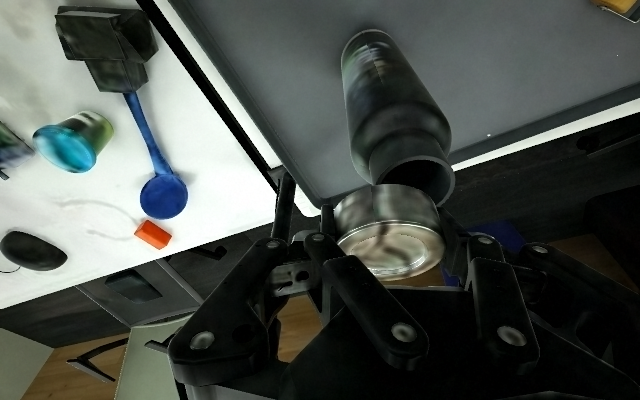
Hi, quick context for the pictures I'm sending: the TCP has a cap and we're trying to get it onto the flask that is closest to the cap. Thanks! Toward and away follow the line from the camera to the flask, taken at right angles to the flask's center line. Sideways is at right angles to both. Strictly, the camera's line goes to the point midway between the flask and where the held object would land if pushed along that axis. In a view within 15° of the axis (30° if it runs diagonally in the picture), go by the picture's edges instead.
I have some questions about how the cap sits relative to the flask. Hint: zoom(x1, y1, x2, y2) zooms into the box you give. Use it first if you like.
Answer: zoom(230, 90, 470, 330)
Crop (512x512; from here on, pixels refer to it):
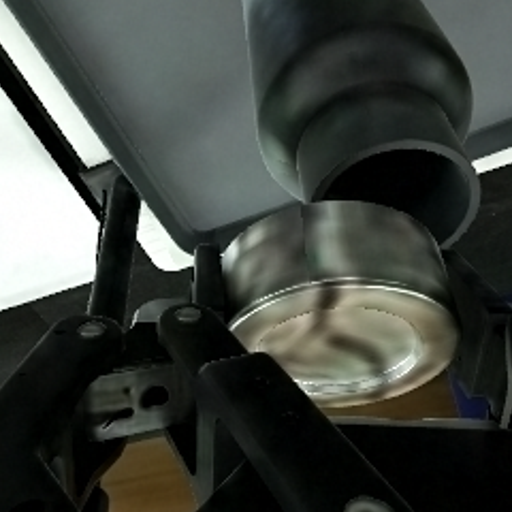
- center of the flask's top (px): (392, 211)
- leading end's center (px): (325, 275)
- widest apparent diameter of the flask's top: 179 px
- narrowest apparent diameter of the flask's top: 126 px
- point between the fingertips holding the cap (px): (317, 272)
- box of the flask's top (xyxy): [308, 139, 481, 271]
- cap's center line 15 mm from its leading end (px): (333, 324)
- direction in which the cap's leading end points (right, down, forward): [0.03, -0.75, 0.66]
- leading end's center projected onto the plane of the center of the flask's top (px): (313, 215)
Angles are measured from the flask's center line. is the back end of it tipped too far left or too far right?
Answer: left
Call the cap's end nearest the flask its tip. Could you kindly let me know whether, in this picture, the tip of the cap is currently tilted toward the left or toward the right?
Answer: The tip is tilted toward the right.
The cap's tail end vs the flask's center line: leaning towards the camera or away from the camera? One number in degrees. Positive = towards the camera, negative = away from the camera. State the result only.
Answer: -6
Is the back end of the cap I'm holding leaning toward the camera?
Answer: No.
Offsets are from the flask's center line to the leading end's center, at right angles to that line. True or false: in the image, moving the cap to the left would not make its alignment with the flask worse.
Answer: False
